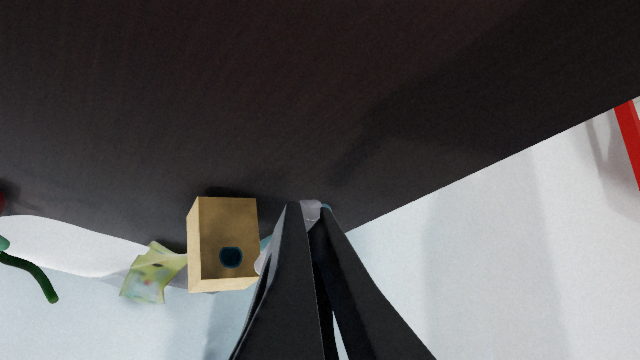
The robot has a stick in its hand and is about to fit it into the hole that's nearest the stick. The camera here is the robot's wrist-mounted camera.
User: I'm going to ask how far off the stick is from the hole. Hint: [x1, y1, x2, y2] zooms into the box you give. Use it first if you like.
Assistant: [160, 230, 270, 340]
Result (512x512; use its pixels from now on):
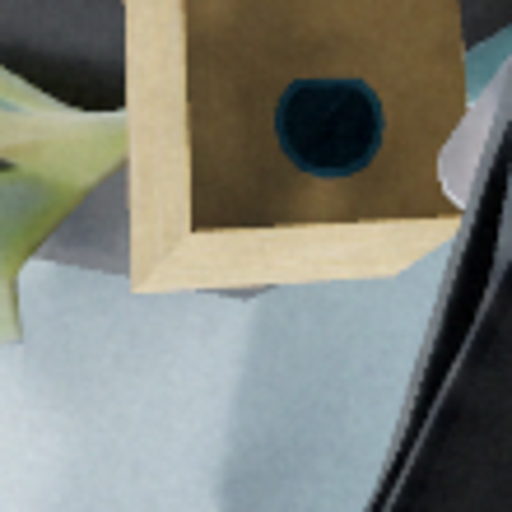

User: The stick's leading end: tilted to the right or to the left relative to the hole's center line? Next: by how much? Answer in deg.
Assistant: Can't tell exactly from this view: somewhere between 21° left and 16° right. A closer look or another angle would help.

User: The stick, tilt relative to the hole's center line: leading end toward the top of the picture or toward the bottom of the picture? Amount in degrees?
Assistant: Unclear from this view: probably between 14° up and 23° down. I'd look again from closer, or from another side.

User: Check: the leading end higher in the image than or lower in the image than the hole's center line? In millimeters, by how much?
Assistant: 9 mm lower
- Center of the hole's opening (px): [330, 122]
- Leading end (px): [483, 168]
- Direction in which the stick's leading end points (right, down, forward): [-0.34, 0.46, 0.82]
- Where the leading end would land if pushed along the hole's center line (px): [404, 226]
